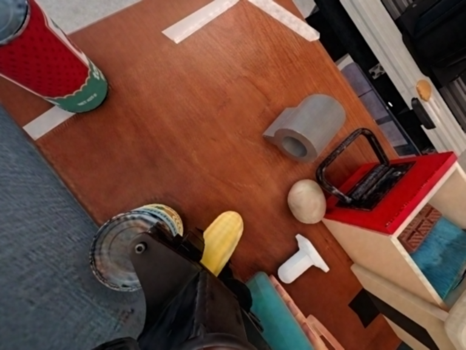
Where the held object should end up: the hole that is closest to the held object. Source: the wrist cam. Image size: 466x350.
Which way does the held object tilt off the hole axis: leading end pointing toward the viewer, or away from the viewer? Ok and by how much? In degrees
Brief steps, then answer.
If it were straight, the held object would be seen about 91° from end-on
It's seen about 70° from end-on
Its back end leans 91 - 70 = 21° toward the viewer, so its leading end points away from the viewer
Final answer: away, 21°
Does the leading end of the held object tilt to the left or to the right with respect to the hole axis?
left
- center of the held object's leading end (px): [237, 213]
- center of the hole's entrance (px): [293, 147]
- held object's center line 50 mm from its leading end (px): [204, 260]
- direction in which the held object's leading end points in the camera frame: [0.57, -0.65, 0.51]
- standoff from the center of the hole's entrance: 96.9 mm
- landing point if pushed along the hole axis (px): [294, 146]
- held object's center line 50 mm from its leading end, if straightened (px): [203, 254]
